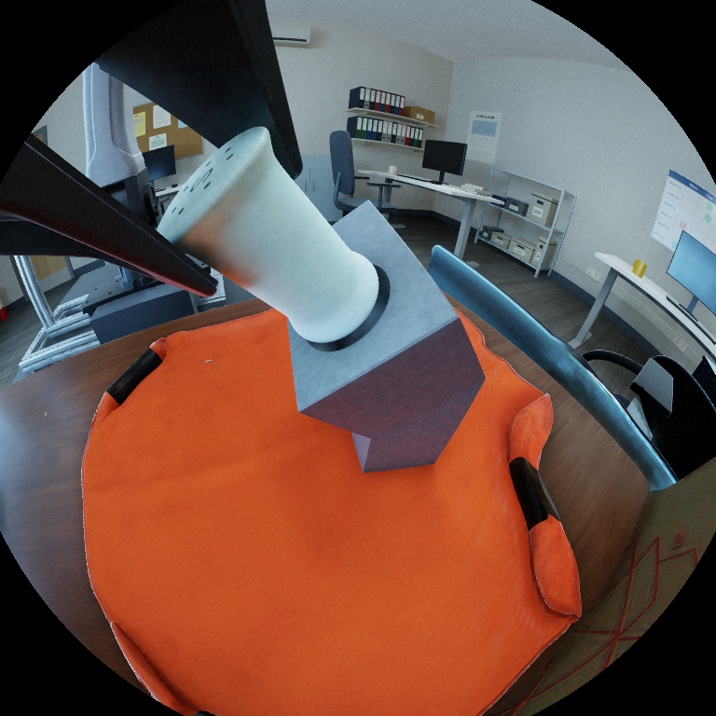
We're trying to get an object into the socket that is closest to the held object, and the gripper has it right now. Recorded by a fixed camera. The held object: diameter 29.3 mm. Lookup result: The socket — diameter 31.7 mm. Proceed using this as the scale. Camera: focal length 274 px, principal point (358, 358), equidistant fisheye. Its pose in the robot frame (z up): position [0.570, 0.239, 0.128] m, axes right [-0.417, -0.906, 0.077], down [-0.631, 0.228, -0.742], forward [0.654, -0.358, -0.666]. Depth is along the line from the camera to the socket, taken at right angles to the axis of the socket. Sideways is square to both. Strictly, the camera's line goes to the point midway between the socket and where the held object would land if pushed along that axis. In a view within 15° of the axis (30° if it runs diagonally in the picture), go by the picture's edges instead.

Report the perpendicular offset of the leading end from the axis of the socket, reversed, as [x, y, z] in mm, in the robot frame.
[-0.3, -0.3, 0.3]
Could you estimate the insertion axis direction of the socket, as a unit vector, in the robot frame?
[0.00, -0.66, -0.75]
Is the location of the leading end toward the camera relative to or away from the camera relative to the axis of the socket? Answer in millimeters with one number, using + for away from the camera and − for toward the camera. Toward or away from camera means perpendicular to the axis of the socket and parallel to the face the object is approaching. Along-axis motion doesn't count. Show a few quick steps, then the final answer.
Leading end at (332, 296), socket at (343, 304)
Gap along the axis ≈ 4.5 mm
Pushed straight in, it lands at (341, 304)
Its miss has a component of 0.7 px away from the camera
Scale that way ≈ 2.02 px/mm
Offset = 0.7 / 2.02 = 0.3 mm
=> 0.3
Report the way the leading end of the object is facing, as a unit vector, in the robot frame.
[0.21, -0.63, -0.75]
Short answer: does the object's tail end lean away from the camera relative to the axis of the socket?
No
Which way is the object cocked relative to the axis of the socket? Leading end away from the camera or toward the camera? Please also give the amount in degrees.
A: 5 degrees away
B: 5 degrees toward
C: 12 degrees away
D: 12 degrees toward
C
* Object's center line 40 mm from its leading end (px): (233, 207)
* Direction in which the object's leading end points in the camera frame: [0.42, 0.28, 0.86]
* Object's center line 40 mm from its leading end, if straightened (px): (226, 202)
